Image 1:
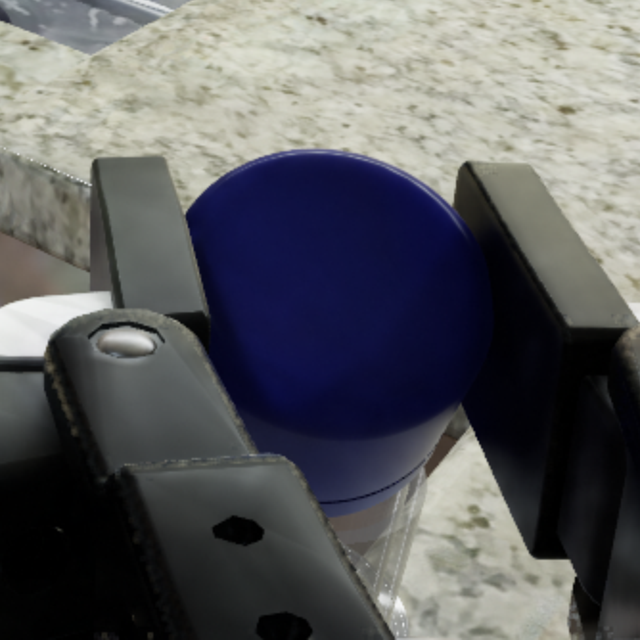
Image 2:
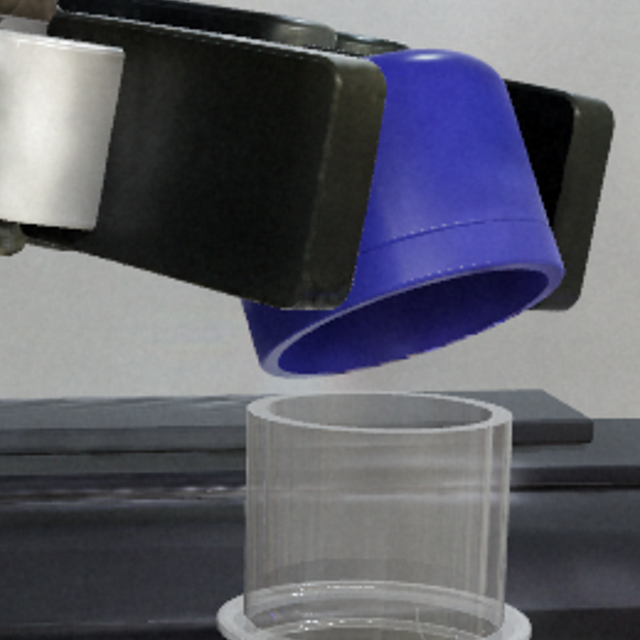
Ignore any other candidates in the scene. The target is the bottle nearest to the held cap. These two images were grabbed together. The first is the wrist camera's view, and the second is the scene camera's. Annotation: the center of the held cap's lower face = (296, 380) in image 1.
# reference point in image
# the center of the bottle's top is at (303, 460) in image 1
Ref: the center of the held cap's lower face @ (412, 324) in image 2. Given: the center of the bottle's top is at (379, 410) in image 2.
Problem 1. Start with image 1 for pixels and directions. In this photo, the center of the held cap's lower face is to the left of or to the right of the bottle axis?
Left
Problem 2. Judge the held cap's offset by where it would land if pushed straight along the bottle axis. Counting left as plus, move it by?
-2.3 mm
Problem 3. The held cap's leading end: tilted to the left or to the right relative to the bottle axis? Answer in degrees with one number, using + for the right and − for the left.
-4
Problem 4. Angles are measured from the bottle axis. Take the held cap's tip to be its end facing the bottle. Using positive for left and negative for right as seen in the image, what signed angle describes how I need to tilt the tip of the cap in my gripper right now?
-4°
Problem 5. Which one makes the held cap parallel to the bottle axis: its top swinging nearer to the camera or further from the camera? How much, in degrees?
27° further
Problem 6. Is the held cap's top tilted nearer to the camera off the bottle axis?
Yes
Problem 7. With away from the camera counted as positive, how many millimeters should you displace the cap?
-1.7 mm
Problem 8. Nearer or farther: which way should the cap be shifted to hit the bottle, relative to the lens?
Nearer
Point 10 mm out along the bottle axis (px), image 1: (320, 381)
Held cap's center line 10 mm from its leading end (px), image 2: (382, 226)
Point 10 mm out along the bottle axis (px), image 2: (383, 305)
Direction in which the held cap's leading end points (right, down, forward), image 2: [0.28, 0.95, -0.16]
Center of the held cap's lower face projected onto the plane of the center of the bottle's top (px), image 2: (409, 411)
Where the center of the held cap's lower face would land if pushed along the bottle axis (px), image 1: (282, 445)
